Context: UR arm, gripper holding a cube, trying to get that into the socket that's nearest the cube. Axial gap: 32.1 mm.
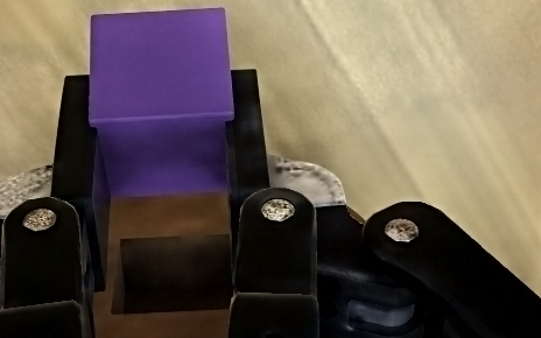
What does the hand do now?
Tilt the cube's rear end 26 degrees away from the camera, pivoting on its leading end. Then guide it straight in.

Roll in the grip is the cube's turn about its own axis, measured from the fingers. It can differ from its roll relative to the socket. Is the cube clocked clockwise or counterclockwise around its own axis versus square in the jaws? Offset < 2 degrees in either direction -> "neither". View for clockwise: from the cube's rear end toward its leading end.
neither

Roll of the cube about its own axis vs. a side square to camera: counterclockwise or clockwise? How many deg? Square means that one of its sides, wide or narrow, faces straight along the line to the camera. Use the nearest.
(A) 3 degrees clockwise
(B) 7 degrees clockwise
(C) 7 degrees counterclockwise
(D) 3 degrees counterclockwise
A

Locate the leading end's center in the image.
[167, 142]

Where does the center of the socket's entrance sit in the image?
[178, 271]

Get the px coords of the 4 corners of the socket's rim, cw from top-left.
[119, 239], [239, 233], [244, 308], [110, 314]

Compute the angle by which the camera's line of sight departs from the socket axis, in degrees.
54

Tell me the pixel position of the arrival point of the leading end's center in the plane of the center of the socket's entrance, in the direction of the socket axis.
[177, 272]

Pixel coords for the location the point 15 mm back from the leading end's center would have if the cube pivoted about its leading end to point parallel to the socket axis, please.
[162, 75]
